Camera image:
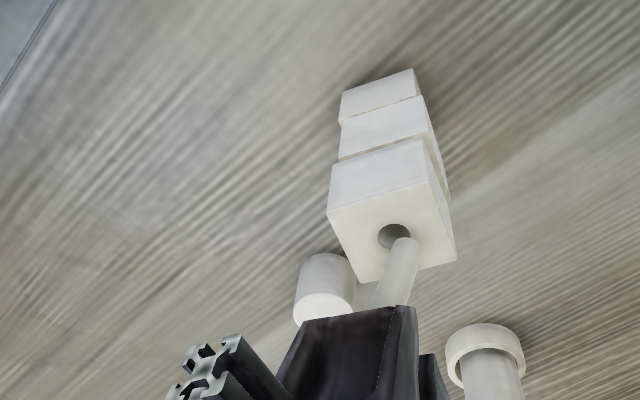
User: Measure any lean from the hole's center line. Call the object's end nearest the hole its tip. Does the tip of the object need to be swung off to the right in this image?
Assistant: No.
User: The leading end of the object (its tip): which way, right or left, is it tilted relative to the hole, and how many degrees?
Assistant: Right, 17°
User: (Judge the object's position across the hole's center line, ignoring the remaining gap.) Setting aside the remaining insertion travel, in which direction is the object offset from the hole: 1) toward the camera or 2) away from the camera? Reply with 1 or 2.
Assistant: 2
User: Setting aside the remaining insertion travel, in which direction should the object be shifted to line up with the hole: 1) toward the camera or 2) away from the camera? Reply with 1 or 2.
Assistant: 1
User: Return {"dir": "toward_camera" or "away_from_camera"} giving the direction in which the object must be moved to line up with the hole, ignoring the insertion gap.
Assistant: {"dir": "toward_camera"}
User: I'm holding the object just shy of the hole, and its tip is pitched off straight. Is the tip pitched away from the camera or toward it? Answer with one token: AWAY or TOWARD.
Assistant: TOWARD
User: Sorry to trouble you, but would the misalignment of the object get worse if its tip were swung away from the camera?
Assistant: No
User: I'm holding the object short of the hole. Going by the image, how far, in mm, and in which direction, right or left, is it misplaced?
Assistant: 4.0 mm, right
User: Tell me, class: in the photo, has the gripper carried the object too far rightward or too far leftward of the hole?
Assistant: It has carried it too far rightward.
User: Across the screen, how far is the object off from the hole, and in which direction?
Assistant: 4.0 mm to the right
